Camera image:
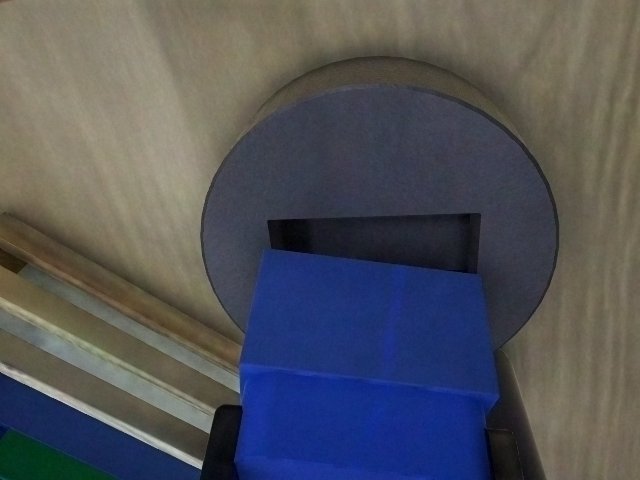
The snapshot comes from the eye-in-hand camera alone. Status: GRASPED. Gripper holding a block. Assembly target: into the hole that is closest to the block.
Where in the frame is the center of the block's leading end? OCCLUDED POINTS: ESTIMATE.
(364, 294)
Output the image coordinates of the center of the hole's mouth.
(373, 261)
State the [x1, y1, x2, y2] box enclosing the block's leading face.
[262, 247, 481, 335]
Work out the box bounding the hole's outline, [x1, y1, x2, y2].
[266, 212, 481, 303]
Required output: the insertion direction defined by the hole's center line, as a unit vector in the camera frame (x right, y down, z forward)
[0.09, -0.51, 0.85]
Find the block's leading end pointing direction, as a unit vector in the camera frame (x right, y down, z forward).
[0.08, -0.71, 0.70]
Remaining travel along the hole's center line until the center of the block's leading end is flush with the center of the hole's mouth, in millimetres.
10 mm
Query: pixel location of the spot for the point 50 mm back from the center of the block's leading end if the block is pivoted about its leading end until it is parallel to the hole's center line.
(359, 428)
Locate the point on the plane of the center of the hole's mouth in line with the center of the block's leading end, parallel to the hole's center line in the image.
(365, 276)
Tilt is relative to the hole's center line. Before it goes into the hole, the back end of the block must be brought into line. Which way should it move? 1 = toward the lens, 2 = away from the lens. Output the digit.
1
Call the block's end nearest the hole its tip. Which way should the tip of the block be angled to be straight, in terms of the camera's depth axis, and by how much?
Away from the camera, 14.6°
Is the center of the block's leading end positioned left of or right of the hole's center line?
Left
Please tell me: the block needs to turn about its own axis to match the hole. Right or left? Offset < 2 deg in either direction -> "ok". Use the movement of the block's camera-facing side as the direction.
Left
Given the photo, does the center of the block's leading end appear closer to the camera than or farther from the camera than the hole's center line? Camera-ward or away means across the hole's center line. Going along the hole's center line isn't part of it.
Farther
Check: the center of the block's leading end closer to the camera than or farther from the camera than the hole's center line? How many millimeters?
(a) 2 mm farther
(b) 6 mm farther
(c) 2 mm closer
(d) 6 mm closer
b
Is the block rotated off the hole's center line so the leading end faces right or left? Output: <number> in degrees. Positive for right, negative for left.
0.0
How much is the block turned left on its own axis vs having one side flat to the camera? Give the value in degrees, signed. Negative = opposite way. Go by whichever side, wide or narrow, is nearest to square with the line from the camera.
-7.3
